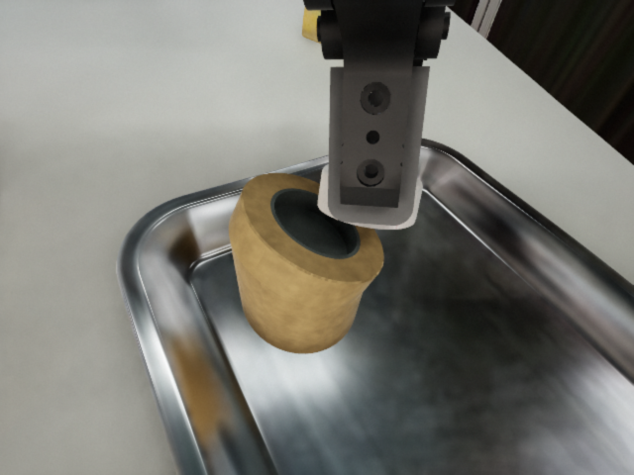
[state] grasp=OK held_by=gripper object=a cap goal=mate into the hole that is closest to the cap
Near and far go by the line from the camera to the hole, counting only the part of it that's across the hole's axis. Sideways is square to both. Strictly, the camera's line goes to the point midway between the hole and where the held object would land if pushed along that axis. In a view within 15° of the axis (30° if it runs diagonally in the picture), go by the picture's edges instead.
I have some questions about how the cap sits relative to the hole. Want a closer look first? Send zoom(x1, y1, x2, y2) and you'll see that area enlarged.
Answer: zoom(210, 150, 420, 360)
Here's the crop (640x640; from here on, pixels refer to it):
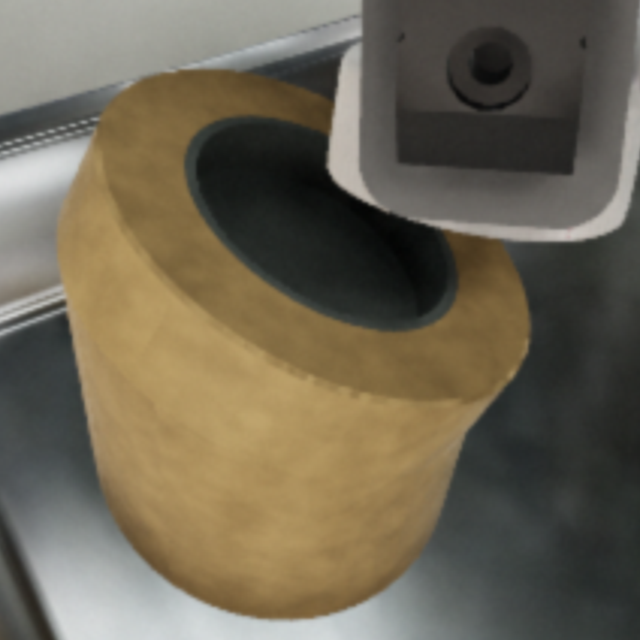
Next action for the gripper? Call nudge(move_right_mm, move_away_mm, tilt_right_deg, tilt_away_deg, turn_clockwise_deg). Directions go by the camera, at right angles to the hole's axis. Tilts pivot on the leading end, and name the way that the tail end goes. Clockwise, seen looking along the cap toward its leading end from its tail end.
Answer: nudge(-11.8, 4.8, 24, -8, 0)
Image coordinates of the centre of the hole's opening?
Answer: [328, 215]
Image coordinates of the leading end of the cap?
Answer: [476, 183]
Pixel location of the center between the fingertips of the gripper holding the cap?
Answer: [501, 90]
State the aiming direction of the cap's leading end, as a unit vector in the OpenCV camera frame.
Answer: [-0.12, 0.92, 0.38]
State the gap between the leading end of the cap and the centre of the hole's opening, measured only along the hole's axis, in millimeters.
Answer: 16.4
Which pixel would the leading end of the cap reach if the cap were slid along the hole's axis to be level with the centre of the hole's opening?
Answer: [400, 289]
